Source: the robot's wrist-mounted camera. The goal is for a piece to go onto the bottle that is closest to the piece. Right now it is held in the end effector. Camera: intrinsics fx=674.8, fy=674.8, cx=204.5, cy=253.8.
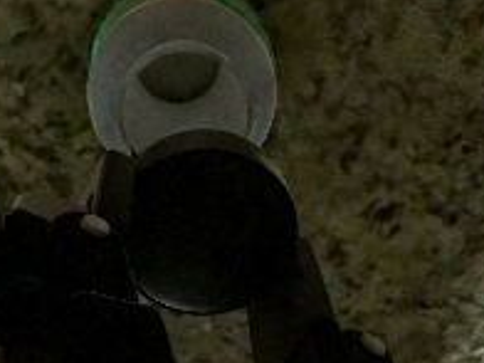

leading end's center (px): (202, 211)
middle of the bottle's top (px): (185, 116)
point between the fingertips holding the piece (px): (193, 230)
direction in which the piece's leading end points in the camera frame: [-0.04, -0.50, 0.87]

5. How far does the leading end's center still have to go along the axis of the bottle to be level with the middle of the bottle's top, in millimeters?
Unclear when looking along the axis: about 0 to 16 mm. A look from the side would help.
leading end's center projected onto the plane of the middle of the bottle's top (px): (200, 196)

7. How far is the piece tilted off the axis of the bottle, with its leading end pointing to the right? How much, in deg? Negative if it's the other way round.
1

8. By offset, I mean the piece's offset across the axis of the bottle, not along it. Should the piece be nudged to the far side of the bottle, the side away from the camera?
No

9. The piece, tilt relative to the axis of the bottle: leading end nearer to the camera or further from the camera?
nearer

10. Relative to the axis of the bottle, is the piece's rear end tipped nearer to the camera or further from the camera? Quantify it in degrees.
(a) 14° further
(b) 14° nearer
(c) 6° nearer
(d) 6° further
d
